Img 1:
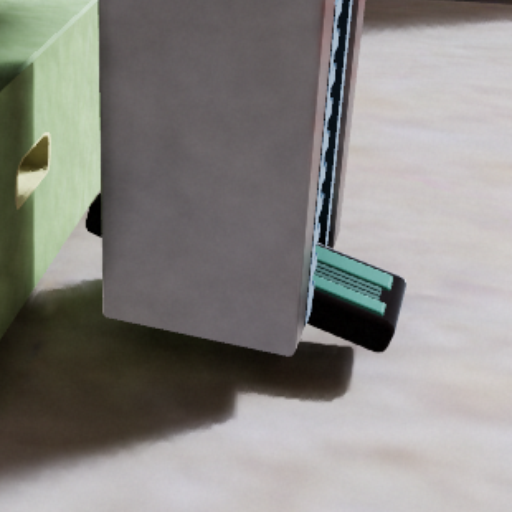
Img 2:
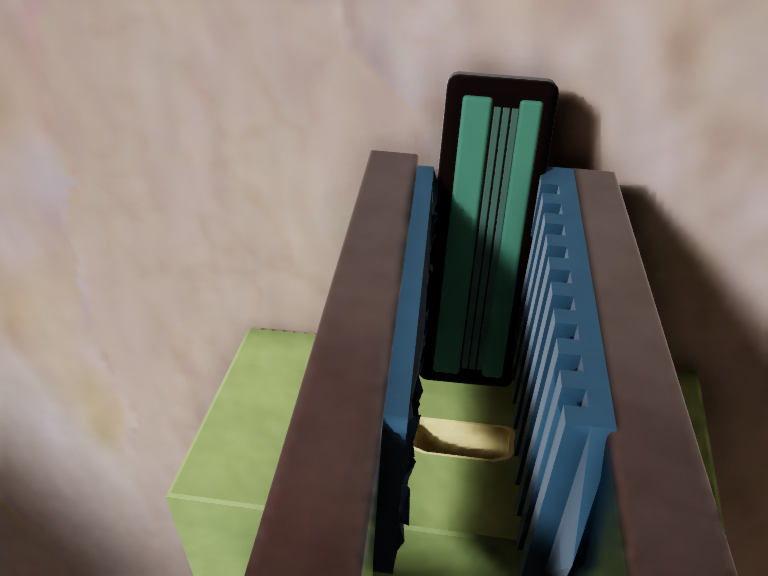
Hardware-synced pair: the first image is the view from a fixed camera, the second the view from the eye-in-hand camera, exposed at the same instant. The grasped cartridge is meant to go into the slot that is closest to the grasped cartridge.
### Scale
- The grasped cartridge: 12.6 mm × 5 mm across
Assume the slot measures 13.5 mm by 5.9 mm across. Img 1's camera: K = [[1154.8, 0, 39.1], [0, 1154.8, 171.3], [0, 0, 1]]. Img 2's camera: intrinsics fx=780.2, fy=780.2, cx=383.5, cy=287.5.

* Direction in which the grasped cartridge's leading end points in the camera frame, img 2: [-0.07, 0.90, 0.43]
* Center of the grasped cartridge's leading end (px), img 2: [464, 377]
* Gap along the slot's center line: 9.4 mm
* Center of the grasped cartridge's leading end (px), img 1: [101, 195]
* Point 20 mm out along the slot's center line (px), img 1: [182, 187]
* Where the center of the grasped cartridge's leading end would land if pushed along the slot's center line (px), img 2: [463, 425]
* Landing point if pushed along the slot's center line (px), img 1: [33, 186]
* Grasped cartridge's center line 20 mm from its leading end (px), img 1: [244, 254]

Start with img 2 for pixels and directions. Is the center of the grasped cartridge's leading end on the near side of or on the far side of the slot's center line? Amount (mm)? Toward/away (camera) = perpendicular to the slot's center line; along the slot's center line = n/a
2.6 mm to the far side

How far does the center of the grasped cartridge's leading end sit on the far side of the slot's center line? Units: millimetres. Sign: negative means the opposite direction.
2.6
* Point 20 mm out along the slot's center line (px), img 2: [462, 331]

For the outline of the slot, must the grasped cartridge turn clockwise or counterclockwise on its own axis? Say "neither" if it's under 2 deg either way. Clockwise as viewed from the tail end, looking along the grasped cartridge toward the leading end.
Clockwise

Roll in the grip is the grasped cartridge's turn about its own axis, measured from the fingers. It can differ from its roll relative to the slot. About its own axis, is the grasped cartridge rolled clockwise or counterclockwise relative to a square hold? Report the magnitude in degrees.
1 deg counterclockwise
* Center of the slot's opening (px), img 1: [33, 167]

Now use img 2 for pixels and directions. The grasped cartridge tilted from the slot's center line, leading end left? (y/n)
Yes

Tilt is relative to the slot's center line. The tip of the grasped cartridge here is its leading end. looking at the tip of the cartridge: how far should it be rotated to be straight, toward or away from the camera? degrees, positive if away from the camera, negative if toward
+14°

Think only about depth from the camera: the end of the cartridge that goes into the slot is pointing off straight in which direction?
Toward the camera
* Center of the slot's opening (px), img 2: [460, 438]
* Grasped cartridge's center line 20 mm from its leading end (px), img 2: [482, 240]
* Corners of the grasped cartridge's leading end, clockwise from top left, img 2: [418, 364], [509, 373], [512, 391], [417, 382]

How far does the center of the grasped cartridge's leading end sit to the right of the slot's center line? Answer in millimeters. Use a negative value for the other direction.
0.4
